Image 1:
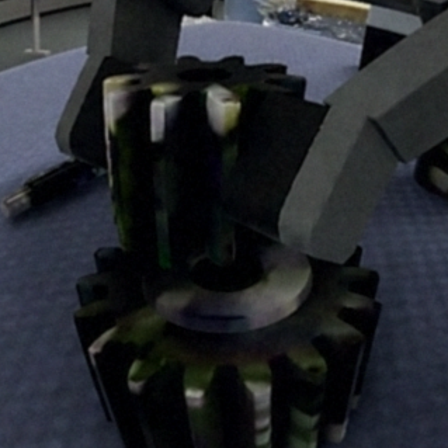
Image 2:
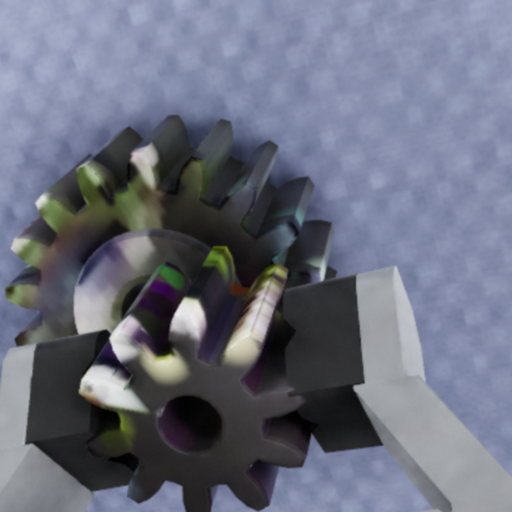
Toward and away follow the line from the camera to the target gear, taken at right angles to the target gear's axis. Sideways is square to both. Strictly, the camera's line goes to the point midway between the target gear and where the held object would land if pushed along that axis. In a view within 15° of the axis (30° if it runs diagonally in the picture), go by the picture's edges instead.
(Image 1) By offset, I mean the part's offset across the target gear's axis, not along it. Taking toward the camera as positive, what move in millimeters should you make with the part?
10 mm

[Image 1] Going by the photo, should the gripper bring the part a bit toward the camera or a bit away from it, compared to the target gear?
A bit toward the camera, 10 mm.

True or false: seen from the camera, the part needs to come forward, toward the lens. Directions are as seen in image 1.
True

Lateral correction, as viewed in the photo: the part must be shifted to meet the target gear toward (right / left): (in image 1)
Right

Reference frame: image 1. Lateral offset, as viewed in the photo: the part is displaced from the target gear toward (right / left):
Left

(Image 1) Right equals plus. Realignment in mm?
4 mm
